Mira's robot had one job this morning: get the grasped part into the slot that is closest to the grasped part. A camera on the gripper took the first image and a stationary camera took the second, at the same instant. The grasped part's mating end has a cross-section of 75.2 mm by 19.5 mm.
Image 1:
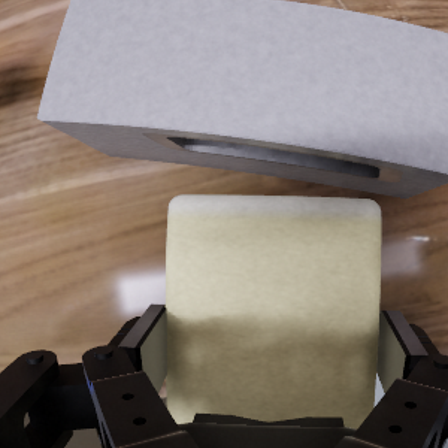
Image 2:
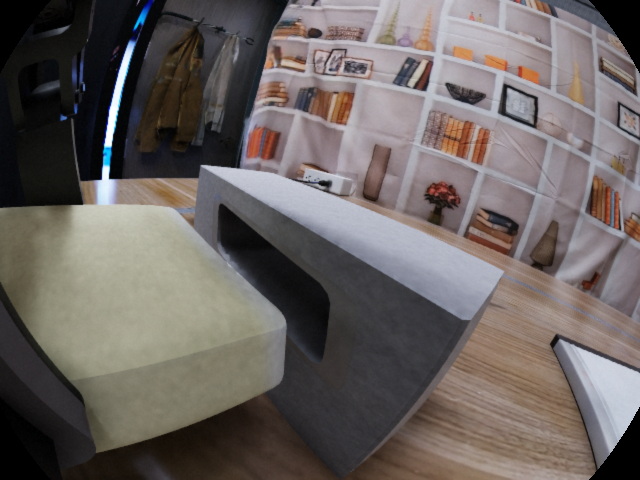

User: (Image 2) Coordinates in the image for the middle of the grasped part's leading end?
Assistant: (212, 270)
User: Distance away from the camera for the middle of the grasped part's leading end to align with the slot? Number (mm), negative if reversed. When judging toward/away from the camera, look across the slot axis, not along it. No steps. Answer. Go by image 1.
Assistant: 0.6
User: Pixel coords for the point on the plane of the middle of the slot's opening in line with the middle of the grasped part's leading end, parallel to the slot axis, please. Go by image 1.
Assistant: (285, 157)
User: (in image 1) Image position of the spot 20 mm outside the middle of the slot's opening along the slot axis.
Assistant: (267, 211)
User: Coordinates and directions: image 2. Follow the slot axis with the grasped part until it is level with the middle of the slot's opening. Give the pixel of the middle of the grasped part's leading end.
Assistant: (256, 265)
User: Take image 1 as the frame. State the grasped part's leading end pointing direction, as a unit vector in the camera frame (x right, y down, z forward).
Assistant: [0.02, -1.00, 0.02]
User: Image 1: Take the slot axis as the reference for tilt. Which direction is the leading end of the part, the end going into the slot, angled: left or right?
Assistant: left
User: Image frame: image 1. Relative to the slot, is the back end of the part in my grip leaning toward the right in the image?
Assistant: Yes
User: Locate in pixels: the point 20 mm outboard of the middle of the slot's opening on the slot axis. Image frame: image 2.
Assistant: (192, 268)
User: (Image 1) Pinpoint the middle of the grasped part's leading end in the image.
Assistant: (279, 198)
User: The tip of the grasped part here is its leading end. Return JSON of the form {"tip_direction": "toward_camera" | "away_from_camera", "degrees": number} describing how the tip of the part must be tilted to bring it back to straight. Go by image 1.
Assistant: {"tip_direction": "toward_camera", "degrees": 4}
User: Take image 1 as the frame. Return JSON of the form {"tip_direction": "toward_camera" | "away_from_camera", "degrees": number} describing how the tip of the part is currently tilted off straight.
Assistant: {"tip_direction": "away_from_camera", "degrees": 4}
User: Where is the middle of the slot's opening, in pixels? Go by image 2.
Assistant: (252, 262)
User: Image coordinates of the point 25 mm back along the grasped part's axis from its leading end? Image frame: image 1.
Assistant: (277, 269)
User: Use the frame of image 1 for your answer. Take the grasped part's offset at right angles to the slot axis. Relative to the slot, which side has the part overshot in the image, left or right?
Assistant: Right
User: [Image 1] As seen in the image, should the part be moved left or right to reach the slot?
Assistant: Left
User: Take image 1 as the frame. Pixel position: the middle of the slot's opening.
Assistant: (276, 156)
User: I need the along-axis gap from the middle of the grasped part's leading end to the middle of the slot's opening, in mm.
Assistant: 14.7
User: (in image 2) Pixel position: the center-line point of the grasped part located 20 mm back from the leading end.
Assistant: (145, 276)
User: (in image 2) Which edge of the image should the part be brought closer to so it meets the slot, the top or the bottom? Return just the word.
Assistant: top
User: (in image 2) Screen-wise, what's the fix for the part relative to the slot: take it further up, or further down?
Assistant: Take it further up on the screen.
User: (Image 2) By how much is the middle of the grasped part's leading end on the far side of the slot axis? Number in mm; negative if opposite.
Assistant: -3.0
